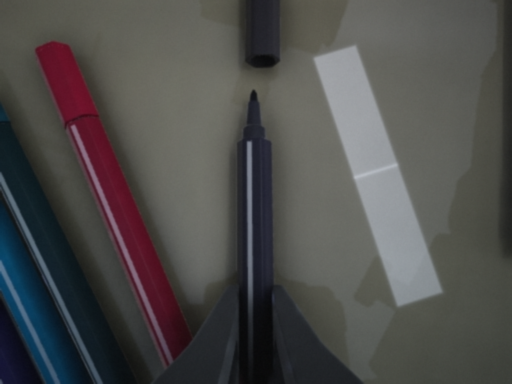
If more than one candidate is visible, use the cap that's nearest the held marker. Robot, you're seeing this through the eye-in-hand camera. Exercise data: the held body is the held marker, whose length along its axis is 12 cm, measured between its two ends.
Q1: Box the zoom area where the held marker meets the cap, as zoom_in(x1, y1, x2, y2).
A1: zoom_in(180, 20, 370, 210)
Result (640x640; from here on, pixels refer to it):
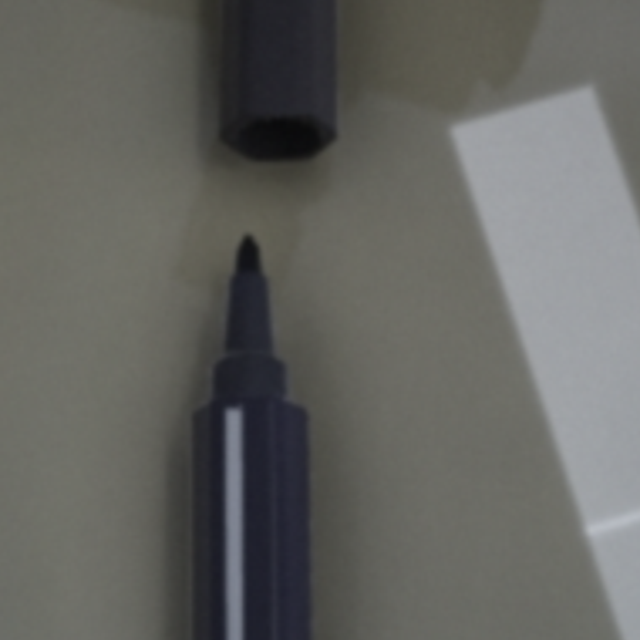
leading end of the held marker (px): (248, 233)

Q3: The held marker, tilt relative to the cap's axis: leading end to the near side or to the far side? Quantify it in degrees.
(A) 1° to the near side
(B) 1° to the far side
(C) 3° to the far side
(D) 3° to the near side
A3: C

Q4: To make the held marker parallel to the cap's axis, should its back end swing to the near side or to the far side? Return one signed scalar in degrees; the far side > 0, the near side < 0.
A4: 3
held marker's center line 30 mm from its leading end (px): (251, 540)
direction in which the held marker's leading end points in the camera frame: [-0.01, -0.99, 0.16]
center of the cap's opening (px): (278, 138)
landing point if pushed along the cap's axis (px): (248, 138)
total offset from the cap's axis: 2.9 mm
